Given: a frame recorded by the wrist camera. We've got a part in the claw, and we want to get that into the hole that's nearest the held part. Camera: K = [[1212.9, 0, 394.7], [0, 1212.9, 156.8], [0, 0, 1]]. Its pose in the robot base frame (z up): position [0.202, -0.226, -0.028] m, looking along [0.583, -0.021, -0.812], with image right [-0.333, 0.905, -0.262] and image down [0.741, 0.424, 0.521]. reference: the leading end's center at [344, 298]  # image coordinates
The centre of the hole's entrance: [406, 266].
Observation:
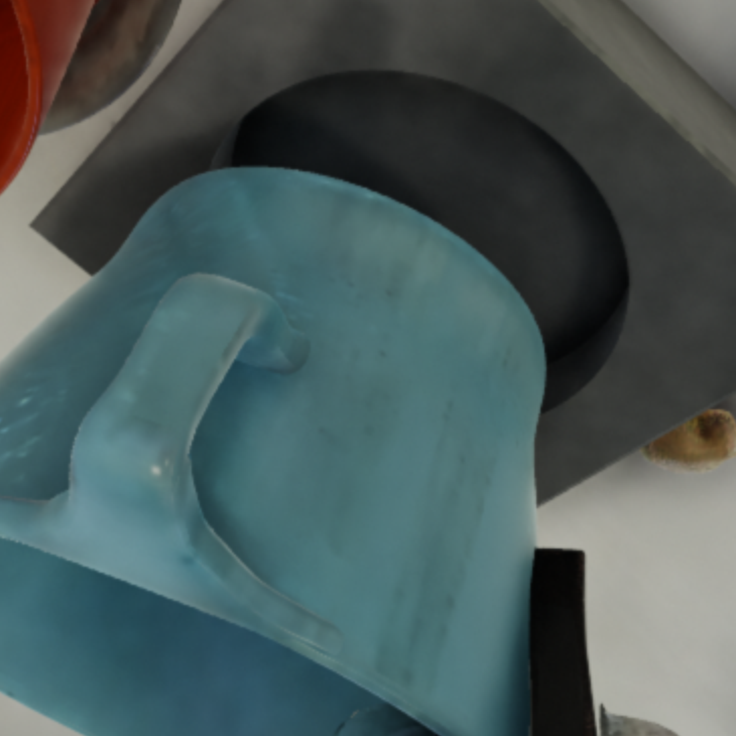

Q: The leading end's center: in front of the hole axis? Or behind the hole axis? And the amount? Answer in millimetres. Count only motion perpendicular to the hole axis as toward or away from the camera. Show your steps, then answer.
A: Leading end at [344, 298], hole at [406, 266]
Gap along the axis ≈ 9.1 mm
Pushed straight in, it lands at [361, 265]
Its miss has a component of 17.8 px away from the viewer
Scale that way ≈ 4.56 px/mm
Offset = 17.8 / 4.56 = 3.9 mm
Final answer: 3.9 mm behind
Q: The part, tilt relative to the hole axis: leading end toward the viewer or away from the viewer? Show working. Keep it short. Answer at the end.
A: Leading end at [344, 298]
50 mm back along its center line: [218, 591]
If it were straight, that would be at [229, 538]
The difference has a component of 68.3 px away from the viewer
At about 4.51 px/mm, that's 68.3 / 4.51 = 15.1 mm
Its rear end leans asin(15.1 / 50) = 18° that way, so its leading end points toward the viewer
Final answer: Toward
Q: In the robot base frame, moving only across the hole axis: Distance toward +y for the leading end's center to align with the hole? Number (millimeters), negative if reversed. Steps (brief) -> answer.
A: Move to the right ≈ 7.0 mm, along [-0.01, 1.00, 0.00]
Move away from the viewer ≈ -3.9 mm, along [1.00, 0.01, 0.00]
y: 7.0 × 1.0 + -3.9 × 0.01 = 7.0 mm
Final answer: 7.0
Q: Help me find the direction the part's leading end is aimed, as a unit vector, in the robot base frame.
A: [-0.30, -0.03, -0.95]
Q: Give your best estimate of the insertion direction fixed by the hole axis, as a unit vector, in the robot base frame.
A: [0.00, 0.00, -1.00]
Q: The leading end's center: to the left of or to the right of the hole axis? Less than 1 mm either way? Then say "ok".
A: Left
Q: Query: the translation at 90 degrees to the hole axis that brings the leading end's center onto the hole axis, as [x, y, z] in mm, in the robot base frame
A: [-4.0, 6.9, 0.0]
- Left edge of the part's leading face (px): [155, 217]
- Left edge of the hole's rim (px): [206, 174]
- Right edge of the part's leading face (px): [534, 380]
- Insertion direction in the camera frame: [0.26, -0.52, 0.81]
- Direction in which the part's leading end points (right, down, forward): [0.32, -0.73, 0.60]
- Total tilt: 18°
